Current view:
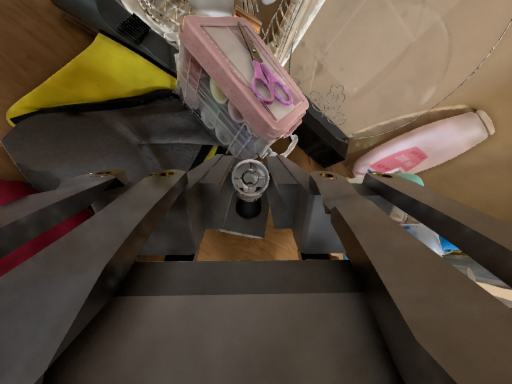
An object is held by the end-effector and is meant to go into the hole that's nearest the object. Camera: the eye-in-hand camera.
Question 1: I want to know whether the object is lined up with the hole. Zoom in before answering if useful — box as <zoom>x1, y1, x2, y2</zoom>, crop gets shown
<zoom>210, 140, 310, 240</zoom>
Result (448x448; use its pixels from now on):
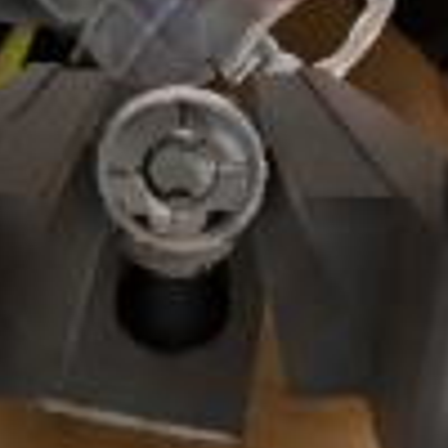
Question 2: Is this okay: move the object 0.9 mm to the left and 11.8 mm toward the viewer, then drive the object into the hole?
No. Swing the object's rear end 10° away from the viewer, pivoting on its leading end. Then make that move, and slide it straight in.
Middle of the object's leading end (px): (178, 211)
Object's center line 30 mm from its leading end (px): (180, 173)
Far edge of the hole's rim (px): (173, 230)
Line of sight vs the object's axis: 11°
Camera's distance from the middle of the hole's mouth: 14.0 cm
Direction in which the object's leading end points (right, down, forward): [-0.05, 0.15, 0.99]
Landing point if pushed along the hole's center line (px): (177, 235)
